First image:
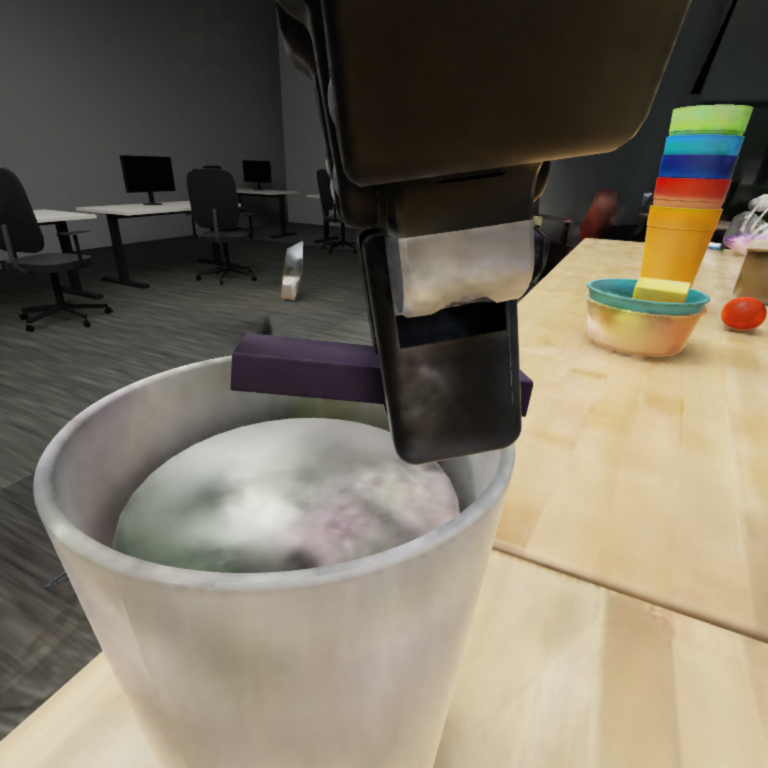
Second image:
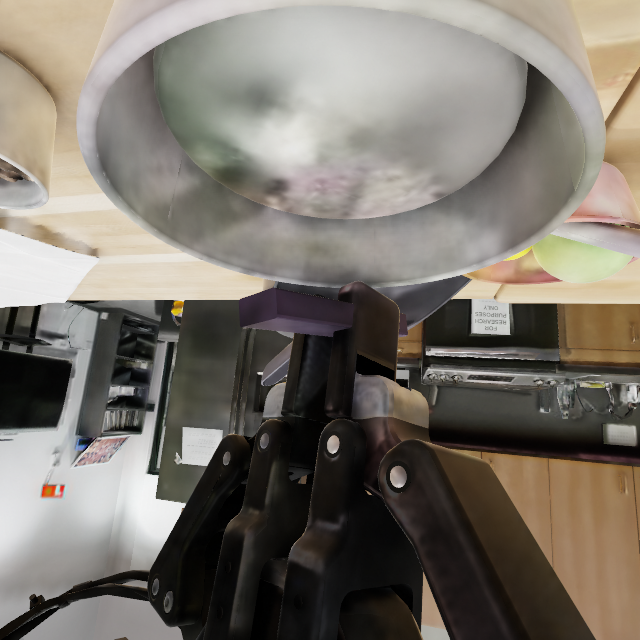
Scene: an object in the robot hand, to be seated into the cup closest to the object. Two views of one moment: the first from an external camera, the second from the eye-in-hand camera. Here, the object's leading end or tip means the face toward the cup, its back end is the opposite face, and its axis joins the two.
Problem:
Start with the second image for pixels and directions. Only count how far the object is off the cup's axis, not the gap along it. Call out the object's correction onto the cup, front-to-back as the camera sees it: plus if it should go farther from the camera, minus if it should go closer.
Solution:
-24.8 mm
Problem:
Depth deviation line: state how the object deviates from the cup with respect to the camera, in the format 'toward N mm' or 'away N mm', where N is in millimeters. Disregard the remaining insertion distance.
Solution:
away 24.8 mm
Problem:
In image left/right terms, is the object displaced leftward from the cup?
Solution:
No
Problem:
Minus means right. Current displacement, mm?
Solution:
-1.2 mm
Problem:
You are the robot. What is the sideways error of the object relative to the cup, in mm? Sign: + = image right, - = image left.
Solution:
+1.2 mm
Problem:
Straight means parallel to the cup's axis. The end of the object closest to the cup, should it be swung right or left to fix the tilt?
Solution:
It should be swung right.
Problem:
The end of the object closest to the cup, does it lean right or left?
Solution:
It leans left.
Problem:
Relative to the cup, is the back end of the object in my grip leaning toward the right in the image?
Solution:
Yes
